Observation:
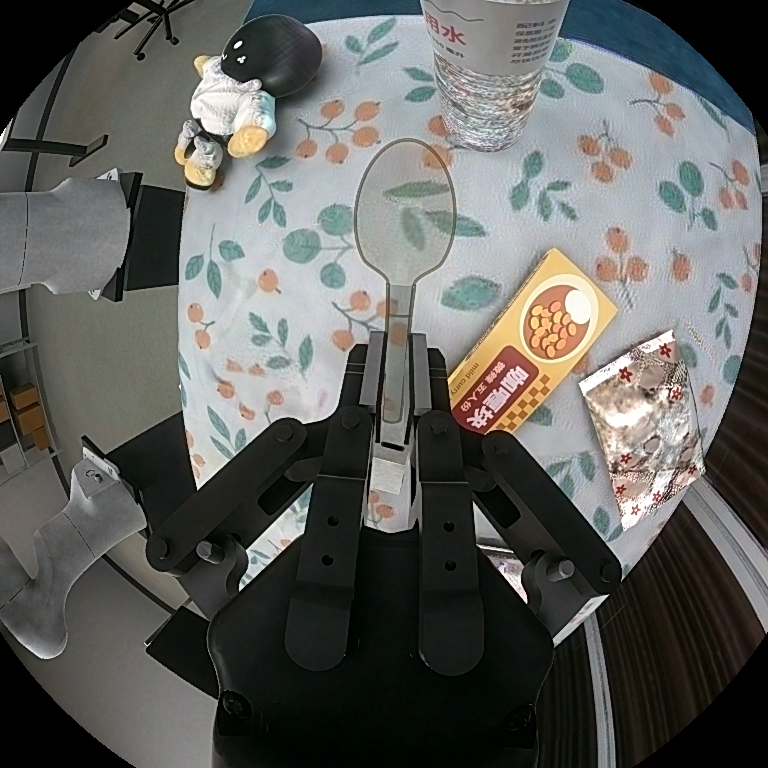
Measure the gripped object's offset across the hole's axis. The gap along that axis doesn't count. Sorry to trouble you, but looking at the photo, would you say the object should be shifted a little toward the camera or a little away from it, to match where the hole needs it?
toward
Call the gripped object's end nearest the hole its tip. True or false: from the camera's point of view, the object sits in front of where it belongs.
False
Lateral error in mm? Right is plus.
-2.0 mm
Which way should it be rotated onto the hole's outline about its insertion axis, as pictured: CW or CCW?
CW
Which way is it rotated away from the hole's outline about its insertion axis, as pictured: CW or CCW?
CCW
